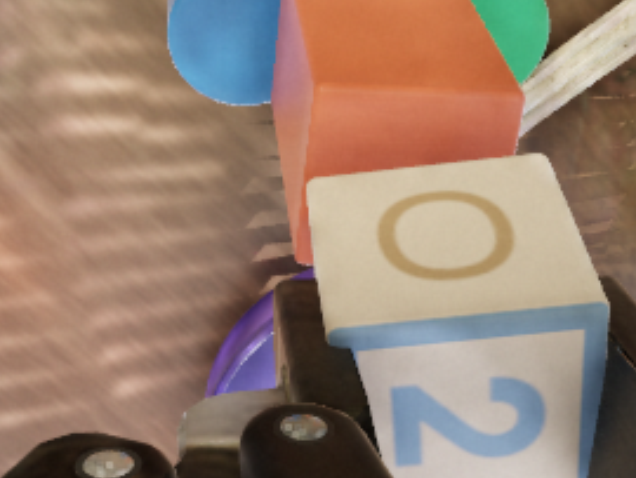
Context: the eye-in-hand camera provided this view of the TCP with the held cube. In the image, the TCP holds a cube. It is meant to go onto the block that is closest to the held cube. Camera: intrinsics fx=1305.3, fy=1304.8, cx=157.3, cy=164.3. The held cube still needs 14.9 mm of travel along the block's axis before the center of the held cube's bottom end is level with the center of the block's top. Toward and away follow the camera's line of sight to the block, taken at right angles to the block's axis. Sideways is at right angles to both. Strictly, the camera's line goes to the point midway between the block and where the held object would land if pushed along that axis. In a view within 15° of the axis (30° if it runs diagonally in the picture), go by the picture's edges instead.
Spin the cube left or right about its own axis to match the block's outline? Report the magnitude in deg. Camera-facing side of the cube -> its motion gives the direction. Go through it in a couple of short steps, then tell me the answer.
Across its leading end, its midline runs from (313, 267) to (544, 243)
Matched to the block, that would run from (314, 250) to (542, 260)
So it's rolled about 11° left
So: Right, 11°

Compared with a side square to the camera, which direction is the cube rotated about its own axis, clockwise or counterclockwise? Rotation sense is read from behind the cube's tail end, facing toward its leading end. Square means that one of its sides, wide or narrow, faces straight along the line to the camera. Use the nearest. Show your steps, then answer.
Across its leading end, its midline runs from (313, 267) to (544, 243)
Square to the camera, that would run from (316, 281) to (543, 228)
So it's rolled about 9° clockwise
So: Clockwise

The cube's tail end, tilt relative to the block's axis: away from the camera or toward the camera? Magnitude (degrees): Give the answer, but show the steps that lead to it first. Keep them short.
Leading end at (428, 255)
30 mm back along its center line: (469, 417)
If it were straight, that would be at (472, 393)
The difference has a component of 23.2 px away from the camera
At about 7.01 px/mm, that's 23.2 / 7.01 = 3.3 mm
Its tail end leans asin(3.3 / 30) = 6° that way, so its leading end points toward the camera
So: Away, 6°

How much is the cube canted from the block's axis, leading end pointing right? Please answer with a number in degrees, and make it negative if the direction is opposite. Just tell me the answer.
2

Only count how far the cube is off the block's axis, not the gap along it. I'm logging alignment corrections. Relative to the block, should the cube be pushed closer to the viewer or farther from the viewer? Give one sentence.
It should be pushed closer to the viewer.

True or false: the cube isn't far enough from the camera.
False

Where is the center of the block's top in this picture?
(407, 184)

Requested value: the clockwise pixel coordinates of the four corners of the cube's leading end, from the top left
(304, 174), (547, 147), (542, 330), (322, 351)

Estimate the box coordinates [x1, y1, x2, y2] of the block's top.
[293, 83, 530, 277]

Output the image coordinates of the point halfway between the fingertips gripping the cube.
(438, 349)

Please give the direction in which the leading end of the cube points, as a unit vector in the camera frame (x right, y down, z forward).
[0.02, -0.56, 0.83]

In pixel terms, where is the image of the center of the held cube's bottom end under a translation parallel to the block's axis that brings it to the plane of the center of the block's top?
(411, 201)
